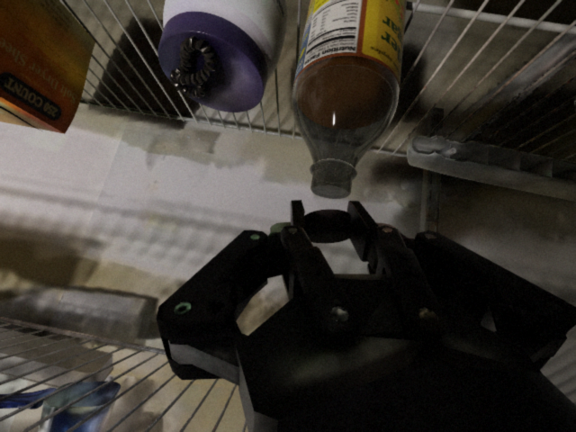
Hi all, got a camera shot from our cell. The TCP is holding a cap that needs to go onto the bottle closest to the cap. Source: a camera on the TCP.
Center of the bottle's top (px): (329, 192)
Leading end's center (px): (326, 218)
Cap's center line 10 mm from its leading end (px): (327, 233)
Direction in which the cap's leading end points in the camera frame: [-0.01, -0.93, 0.36]
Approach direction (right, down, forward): [0.19, -0.95, 0.24]
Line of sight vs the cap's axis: 69.8 degrees
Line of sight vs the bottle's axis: 69.4 degrees
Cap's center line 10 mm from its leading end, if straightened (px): (324, 233)
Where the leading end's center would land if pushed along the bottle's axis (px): (329, 196)
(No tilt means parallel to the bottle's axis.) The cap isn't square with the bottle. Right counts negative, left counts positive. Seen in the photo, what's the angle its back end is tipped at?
-11.9°
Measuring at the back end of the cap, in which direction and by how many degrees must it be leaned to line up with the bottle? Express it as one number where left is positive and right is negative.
+11.9°
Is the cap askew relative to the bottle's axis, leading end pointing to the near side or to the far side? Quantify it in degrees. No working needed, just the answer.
Far side, 5.7 degrees
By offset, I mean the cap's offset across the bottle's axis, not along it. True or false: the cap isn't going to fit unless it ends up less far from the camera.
True
